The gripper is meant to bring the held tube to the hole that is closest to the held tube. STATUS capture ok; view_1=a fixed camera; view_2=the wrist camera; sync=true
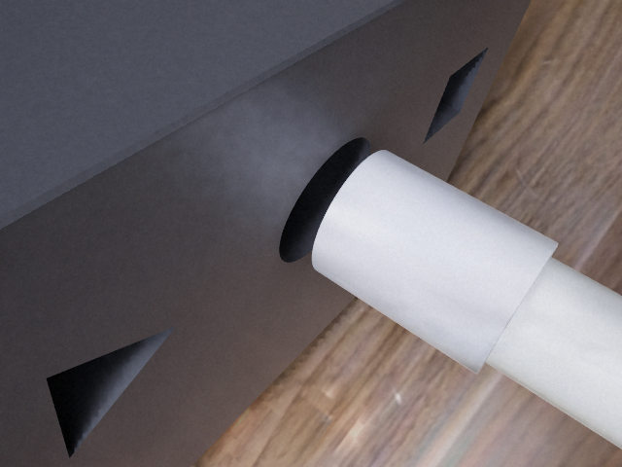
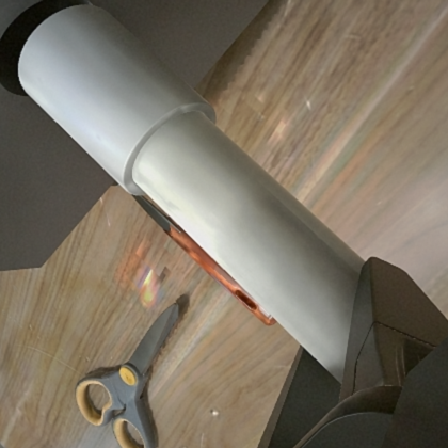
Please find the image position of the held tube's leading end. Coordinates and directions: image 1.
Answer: [352, 211]
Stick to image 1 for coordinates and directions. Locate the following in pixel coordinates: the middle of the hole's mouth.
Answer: [326, 201]
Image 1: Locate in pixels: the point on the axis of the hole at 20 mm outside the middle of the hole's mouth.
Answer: [394, 247]
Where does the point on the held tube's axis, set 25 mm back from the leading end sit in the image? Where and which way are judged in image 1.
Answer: [442, 264]
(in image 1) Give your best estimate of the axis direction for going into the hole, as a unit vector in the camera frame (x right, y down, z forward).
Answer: [-0.78, -0.55, 0.31]
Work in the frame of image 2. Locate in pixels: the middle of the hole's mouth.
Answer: [51, 48]
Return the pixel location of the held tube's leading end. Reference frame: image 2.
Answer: [71, 55]
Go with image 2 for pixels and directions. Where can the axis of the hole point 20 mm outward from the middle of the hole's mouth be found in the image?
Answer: [96, 92]
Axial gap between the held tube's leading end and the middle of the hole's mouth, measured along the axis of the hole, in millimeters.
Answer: 6.2 mm
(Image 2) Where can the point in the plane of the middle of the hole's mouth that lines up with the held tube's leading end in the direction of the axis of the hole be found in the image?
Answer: [57, 42]
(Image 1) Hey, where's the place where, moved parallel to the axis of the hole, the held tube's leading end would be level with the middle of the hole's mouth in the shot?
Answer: [332, 198]
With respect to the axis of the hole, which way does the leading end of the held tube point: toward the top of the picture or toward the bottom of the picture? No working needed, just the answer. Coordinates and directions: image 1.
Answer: Down
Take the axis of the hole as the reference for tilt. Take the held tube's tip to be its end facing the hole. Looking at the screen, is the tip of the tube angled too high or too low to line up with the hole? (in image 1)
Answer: Too low
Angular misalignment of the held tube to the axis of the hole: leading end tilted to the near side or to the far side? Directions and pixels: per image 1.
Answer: Far side
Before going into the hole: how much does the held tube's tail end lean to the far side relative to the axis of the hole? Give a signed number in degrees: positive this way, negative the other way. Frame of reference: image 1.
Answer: -2
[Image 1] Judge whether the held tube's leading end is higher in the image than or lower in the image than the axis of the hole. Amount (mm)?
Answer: 1.5 mm higher
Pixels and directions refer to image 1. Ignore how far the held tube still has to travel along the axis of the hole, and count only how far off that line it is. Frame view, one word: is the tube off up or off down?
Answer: up
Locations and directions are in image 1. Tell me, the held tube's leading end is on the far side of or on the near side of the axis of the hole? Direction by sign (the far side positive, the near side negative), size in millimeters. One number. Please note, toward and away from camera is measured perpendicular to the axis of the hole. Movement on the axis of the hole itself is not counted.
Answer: +2.0
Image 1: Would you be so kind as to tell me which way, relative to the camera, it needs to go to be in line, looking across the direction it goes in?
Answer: Toward the camera
